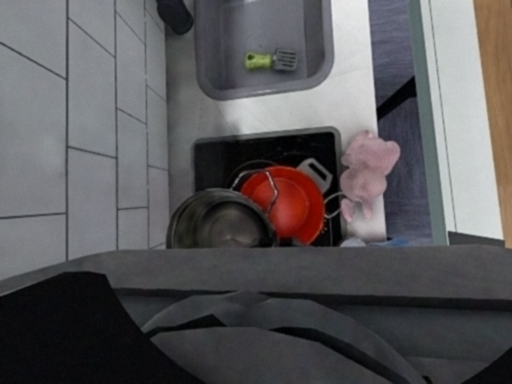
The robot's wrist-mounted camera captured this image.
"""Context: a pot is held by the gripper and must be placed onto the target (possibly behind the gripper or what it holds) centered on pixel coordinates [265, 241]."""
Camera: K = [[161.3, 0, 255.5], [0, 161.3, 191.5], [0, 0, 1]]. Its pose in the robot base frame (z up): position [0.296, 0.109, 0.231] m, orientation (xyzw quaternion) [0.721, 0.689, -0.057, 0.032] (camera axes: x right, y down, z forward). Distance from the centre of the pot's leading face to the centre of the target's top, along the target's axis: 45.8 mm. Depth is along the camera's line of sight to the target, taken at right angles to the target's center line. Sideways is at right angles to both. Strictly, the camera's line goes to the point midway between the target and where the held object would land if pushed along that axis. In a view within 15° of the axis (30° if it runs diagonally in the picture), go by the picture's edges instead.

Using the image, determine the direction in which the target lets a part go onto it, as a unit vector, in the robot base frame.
[0.00, 0.00, -1.00]

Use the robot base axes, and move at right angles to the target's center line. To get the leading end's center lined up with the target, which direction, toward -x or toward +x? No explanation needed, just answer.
+x

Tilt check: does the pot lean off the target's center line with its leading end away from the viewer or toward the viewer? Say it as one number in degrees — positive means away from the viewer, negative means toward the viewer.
-7.2

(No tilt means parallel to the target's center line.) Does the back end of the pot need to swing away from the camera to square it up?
No

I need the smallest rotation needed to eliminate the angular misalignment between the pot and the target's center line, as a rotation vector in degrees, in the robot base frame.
[-6, -5, 0]

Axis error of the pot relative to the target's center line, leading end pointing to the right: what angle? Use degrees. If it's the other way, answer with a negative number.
2.2
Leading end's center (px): (231, 238)
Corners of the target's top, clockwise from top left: (193, 143), (335, 130), (349, 357), (199, 346)
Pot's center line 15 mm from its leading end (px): (225, 243)
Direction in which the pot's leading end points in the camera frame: [0.22, -0.06, 0.97]
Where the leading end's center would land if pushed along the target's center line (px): (241, 228)
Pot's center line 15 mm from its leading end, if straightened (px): (227, 242)
